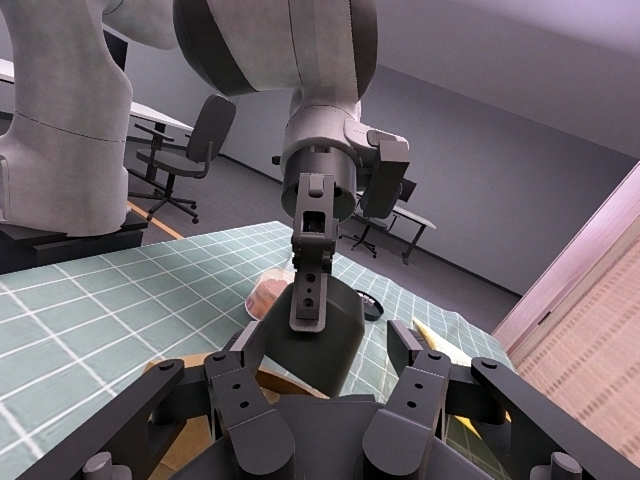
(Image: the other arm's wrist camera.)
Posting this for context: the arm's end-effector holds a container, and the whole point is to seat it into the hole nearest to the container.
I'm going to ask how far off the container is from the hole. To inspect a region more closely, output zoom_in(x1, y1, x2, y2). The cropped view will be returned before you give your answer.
zoom_in(160, 210, 410, 460)
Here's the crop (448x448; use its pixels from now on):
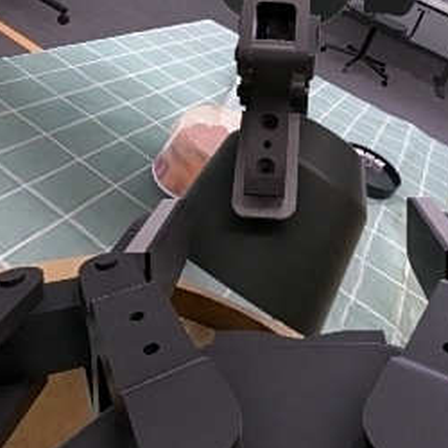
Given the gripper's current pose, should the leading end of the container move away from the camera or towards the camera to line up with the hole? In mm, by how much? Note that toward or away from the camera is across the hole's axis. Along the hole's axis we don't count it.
Can't tell exactly from this view: probably between 2.0 mm towards and 11.0 mm away. I'd look again from closer, or from another side.
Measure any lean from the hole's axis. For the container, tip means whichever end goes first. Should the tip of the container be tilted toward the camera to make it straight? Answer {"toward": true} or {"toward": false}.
{"toward": false}
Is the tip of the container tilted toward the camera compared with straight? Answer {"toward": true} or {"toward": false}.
{"toward": true}
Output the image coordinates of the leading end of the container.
(234, 283)
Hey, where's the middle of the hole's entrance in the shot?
(219, 324)
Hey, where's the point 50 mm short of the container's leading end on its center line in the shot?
(296, 175)
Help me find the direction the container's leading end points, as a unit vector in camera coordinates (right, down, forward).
[-0.51, 0.76, -0.39]
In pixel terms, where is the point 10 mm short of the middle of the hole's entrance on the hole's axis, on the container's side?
(230, 297)
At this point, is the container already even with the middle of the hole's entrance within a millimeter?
no
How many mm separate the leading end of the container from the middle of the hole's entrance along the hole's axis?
15.2 mm
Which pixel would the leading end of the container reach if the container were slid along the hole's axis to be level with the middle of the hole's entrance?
(218, 324)
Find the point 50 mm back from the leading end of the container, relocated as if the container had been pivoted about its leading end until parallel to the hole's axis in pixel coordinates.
(281, 166)
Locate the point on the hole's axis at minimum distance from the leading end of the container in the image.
(235, 284)
